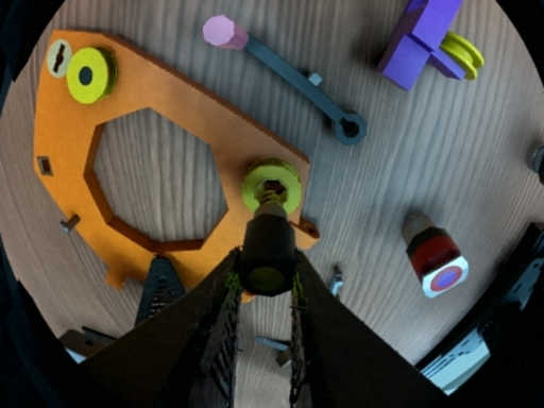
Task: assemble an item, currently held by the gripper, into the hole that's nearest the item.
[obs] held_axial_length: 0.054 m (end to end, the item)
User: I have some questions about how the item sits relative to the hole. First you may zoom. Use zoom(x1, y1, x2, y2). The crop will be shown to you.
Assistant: zoom(220, 140, 340, 260)
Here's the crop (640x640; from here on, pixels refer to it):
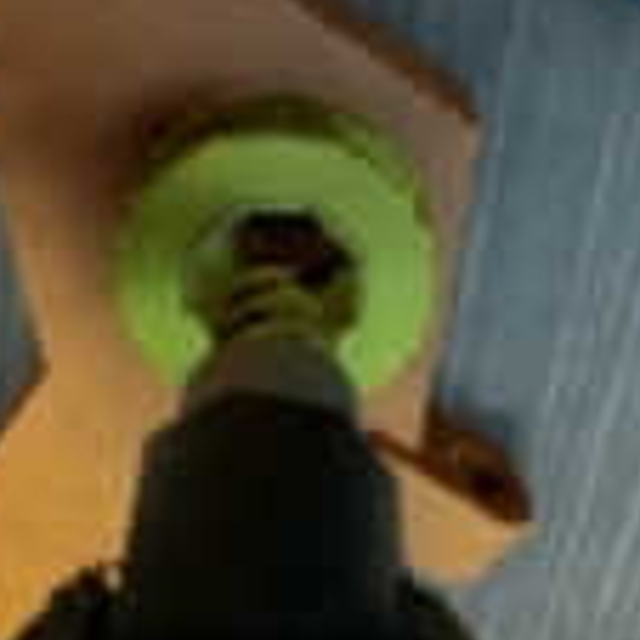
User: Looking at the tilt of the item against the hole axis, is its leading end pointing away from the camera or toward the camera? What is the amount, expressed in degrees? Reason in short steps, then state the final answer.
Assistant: Leading end at (276, 316)
30 mm back along its center line: (262, 516)
If it were straight, that would be at (259, 511)
The difference has a component of 4.5 px away from the camera
At about 9.87 px/mm, that's 4.5 / 9.87 = 0.5 mm
Its back end leans asin(0.5 / 30) = 1° that way, so its leading end points toward the camera
So: Toward, 1 degree
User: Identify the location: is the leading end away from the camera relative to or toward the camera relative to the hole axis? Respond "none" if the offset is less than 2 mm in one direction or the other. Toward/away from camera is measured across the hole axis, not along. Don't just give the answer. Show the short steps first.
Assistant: Leading end at (276, 316), hole at (273, 285)
Gap along the axis ≈ 11.6 mm
Pushed straight in, it lands at (281, 260)
Its miss has a component of 26.5 px toward the camera
Scale that way ≈ 8.38 px/mm
Offset = 26.5 / 8.38 = 3.2 mm
So: Toward
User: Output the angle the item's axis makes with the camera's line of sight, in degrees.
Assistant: 32 degrees
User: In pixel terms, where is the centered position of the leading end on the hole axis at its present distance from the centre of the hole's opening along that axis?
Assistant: (267, 344)
